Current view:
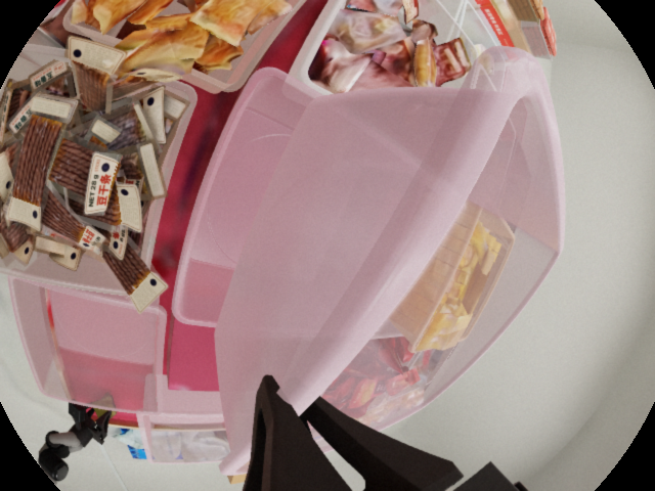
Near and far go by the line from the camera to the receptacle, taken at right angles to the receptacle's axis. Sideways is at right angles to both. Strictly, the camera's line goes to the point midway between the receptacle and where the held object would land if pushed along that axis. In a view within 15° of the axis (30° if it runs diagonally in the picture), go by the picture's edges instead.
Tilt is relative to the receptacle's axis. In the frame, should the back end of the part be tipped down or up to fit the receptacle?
up
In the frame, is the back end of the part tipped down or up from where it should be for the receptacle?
down
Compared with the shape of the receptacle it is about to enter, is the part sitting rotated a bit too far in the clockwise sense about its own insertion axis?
No
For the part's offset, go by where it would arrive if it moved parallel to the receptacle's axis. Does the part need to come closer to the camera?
Yes.
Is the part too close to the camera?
No.
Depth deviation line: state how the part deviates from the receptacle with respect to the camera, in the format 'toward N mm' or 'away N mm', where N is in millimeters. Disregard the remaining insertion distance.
away 20 mm
